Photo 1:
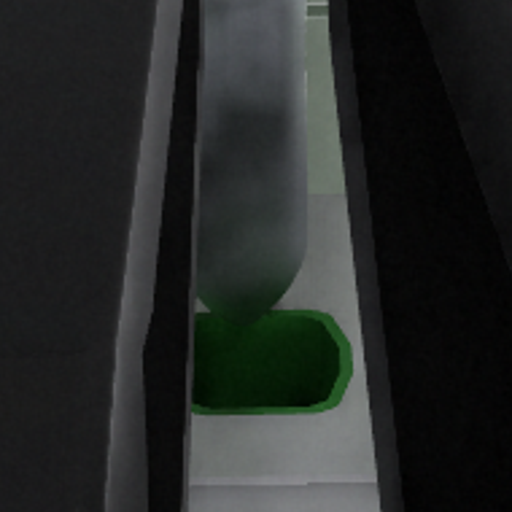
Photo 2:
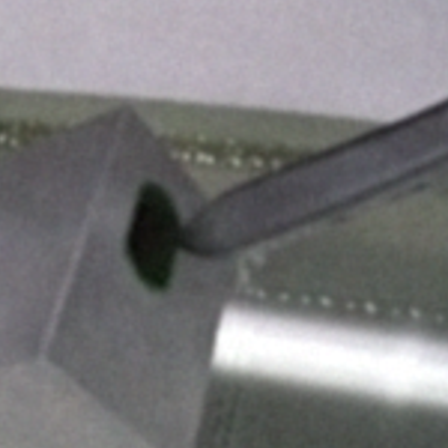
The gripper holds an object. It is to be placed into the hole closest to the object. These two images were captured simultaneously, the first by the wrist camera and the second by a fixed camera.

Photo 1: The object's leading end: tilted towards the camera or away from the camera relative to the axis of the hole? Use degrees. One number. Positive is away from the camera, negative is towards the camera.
4.6

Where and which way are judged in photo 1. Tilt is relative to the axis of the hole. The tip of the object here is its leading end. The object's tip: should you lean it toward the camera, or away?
toward

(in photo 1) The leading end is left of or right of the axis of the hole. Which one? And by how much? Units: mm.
Left, 0.7 mm

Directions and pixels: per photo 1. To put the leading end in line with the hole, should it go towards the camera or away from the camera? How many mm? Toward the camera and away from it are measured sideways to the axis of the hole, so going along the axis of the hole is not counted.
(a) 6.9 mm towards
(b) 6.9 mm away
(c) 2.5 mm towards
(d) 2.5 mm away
c

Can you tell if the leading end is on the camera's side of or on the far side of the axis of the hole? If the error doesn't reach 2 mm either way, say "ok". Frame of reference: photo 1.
Far side
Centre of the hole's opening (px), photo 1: (255, 361)
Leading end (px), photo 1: (243, 314)
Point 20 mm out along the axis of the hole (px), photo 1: (256, 138)
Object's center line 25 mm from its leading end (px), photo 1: (243, 55)
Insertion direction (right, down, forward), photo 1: [0.01, 0.81, 0.59]
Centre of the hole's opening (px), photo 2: (154, 235)
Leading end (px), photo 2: (180, 243)
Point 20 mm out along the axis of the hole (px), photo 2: (338, 180)
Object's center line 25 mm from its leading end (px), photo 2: (406, 158)
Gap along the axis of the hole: 1.3 mm
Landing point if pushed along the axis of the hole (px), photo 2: (170, 246)
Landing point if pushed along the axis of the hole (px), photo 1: (243, 328)
